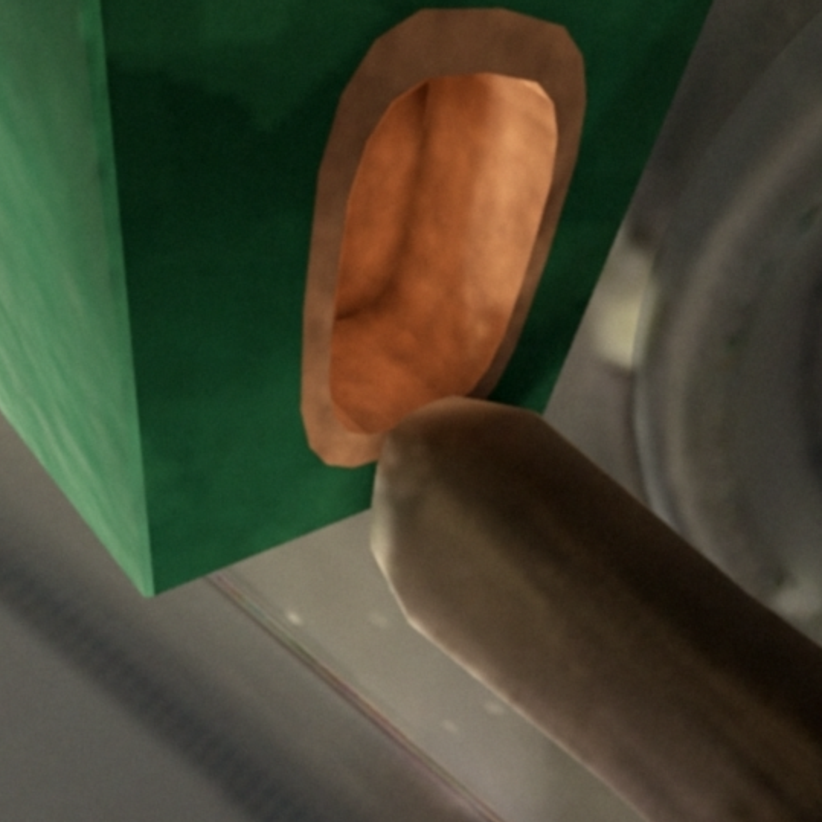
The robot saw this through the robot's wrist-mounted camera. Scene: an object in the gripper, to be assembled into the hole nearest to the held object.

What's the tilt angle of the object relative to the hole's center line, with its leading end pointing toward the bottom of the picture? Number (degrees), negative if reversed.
5
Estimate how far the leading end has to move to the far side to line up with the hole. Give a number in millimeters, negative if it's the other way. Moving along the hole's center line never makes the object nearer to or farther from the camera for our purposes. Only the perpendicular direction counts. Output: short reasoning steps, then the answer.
Leading end at [410, 473], hole at [441, 281]
Gap along the axis ≈ 0.3 mm
Pushed straight in, it lands at [407, 471]
Its miss has a component of 102.4 px to the far side
Scale that way ≈ 6.64 px/mm
Offset = 102.4 / 6.64 = 15.4 mm
So: -15.4
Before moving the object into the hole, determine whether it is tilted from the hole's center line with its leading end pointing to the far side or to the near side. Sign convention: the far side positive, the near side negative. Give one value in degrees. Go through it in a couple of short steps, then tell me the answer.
If it were straight, the object would be seen about 60° from end-on
It's seen about 61° from end-on
Its tail end leans 61 - 60 = 1° to the far side, so its leading end points to the near side
So: -1
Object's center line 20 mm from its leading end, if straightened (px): [550, 615]
